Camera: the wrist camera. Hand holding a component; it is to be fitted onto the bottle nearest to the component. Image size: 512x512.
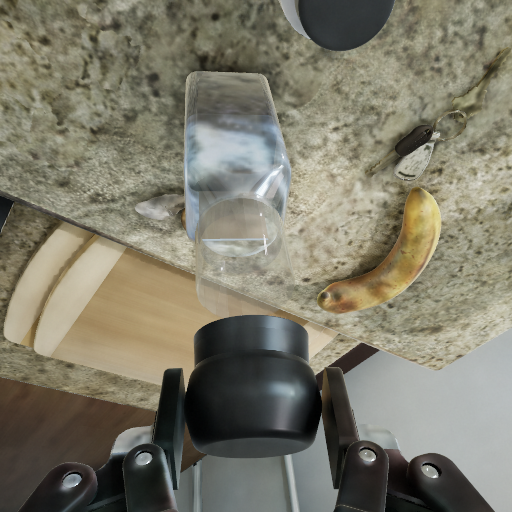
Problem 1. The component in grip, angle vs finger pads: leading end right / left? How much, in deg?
0 degrees
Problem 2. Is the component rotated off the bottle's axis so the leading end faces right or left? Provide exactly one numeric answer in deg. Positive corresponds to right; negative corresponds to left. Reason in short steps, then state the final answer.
Leading end at (251, 339)
30 mm back along its center line: (253, 413)
If it were straight, that would be at (258, 407)
The difference has a component of 6.1 px left
At about 2.67 px/mm, that's 6.1 / 2.67 = 2.3 mm
Its rear end leans asin(2.3 / 30) = 4° that way, so its leading end points right
So: +4
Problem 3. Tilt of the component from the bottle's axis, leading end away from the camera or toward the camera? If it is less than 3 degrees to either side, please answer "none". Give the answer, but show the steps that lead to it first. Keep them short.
If it were straight, the component would be seen about 55° from end-on
It's seen about 67° from end-on
Its rear end leans 67 - 55 = 12° away from the camera, so its leading end points toward the camera
So: Toward
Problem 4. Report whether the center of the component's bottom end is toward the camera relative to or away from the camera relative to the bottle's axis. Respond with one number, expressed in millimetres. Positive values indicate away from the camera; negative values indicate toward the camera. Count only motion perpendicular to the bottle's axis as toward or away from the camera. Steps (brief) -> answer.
Leading end at (251, 339), bottle at (246, 291)
Gap along the axis ≈ 21.9 mm
Pushed straight on, it lands at (246, 299)
Its miss has a component of 7.9 px away from the camera
Scale that way ≈ 1.45 px/mm
Offset = 7.9 / 1.45 = 5.4 mm
So: +5.4
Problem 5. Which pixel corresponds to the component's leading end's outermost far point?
(254, 359)
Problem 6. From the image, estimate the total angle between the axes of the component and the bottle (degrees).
12
